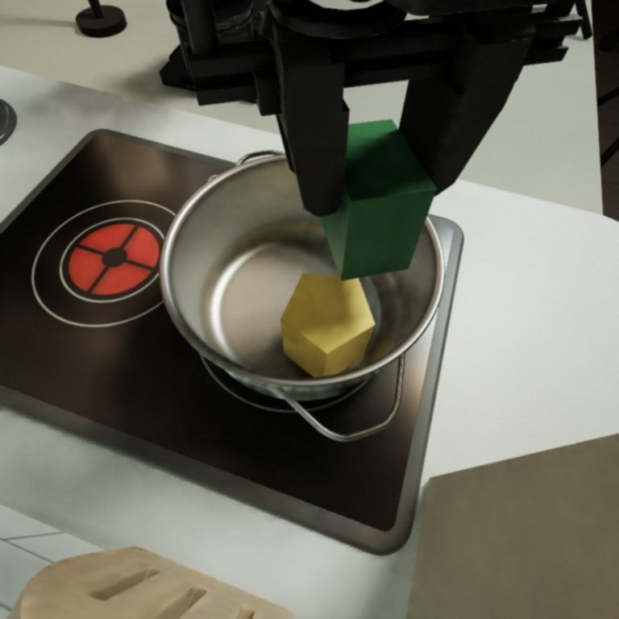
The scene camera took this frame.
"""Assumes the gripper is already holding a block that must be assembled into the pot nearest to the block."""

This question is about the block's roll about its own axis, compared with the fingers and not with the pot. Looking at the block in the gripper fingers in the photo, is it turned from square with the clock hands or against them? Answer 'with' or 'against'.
with
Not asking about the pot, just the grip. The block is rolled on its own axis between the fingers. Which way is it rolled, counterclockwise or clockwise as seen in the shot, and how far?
Clockwise, 1.7°
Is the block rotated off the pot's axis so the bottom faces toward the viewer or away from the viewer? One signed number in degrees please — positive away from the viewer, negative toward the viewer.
-5.7
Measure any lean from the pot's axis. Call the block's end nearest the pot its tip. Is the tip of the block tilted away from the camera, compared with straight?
No
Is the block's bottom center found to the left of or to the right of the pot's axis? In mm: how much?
Right, 23 mm
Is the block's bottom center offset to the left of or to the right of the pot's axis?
Right
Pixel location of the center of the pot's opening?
(302, 249)
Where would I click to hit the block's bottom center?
(360, 238)
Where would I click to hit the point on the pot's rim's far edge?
(317, 158)
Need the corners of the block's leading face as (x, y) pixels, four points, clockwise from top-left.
(316, 210), (376, 201), (409, 269), (341, 281)
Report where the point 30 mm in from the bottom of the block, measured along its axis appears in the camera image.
(370, 172)
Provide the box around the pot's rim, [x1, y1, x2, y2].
[165, 158, 437, 377]
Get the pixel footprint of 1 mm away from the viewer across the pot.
1.9
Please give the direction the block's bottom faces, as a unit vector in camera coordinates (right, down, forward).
[-0.01, 0.56, 0.83]
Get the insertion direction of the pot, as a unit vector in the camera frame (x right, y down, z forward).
[-0.02, 0.47, 0.88]
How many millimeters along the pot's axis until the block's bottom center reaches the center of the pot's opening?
12 mm
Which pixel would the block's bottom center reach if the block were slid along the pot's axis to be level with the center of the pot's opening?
(356, 256)
